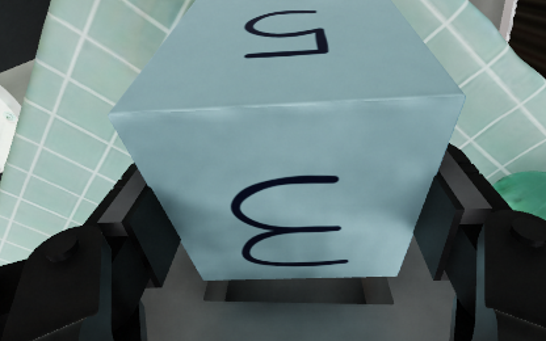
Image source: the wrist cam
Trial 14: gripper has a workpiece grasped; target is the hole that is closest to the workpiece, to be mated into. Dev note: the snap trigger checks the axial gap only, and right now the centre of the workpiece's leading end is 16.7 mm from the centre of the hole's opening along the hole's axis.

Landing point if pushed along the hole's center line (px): (296, 224)
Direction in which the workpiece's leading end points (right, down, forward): [0.07, 0.73, 0.68]
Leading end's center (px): (297, 196)
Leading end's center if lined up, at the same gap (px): (298, 197)
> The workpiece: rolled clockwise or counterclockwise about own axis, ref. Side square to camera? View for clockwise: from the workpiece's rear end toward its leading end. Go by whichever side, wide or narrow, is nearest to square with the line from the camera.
Clockwise
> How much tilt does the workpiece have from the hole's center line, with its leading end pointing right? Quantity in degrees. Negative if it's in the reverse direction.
+4
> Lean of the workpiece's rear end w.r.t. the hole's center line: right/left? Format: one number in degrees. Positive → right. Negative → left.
-4
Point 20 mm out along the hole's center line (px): (298, 190)
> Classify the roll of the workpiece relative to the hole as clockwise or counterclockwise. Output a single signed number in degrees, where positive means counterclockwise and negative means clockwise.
0
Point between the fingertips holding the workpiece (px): (292, 159)
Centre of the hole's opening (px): (297, 225)
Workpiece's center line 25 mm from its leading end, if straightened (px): (299, 145)
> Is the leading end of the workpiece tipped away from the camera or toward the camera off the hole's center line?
Away
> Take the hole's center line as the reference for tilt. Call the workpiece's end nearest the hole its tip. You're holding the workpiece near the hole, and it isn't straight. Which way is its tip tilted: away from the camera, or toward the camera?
away
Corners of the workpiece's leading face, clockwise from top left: (232, 144), (361, 138), (398, 277), (202, 281)
